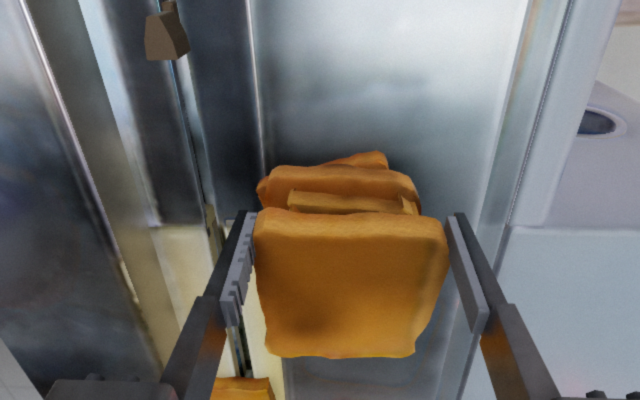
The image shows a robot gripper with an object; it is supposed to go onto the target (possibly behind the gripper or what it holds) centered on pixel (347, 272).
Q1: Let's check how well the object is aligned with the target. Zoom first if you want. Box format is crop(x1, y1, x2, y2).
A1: crop(190, 130, 450, 390)
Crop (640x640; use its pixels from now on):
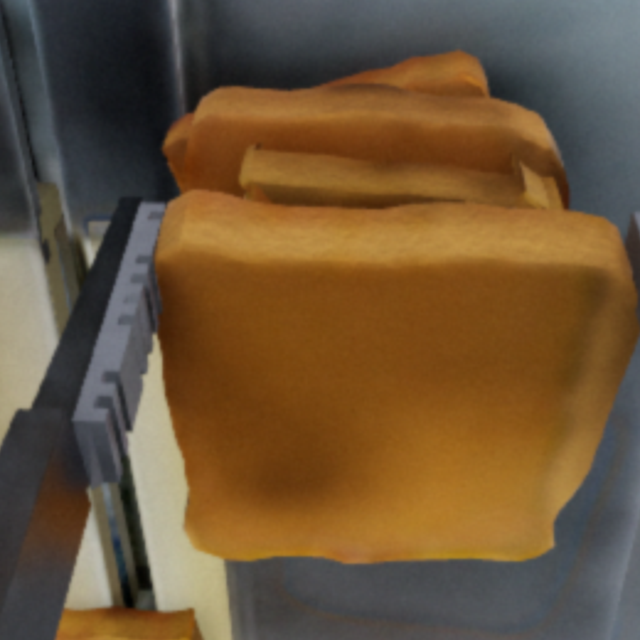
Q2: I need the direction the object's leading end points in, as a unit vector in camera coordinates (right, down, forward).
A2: [0.04, -0.66, 0.75]
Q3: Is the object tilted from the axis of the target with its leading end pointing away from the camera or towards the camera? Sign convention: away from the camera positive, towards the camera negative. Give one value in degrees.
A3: -9
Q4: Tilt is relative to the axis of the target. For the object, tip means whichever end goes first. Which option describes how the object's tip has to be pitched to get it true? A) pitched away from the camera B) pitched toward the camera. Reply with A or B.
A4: A
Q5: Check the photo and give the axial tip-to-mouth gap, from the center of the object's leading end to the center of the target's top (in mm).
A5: 11 mm
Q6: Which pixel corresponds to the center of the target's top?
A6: [388, 351]
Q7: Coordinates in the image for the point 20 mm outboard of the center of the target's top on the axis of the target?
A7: [389, 429]
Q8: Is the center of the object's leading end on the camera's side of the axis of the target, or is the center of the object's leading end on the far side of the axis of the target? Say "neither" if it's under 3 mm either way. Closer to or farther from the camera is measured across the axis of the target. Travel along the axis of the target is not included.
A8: camera's side
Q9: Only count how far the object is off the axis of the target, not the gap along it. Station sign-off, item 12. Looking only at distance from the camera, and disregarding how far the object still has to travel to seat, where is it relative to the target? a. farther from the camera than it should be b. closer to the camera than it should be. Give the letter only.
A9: b
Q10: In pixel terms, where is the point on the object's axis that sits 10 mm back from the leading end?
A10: [382, 423]
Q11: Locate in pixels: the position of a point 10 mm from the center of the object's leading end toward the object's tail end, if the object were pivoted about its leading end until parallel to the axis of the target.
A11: [382, 417]
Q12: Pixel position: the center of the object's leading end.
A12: [381, 377]
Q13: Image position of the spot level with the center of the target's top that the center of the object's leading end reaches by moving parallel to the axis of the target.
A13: [381, 337]
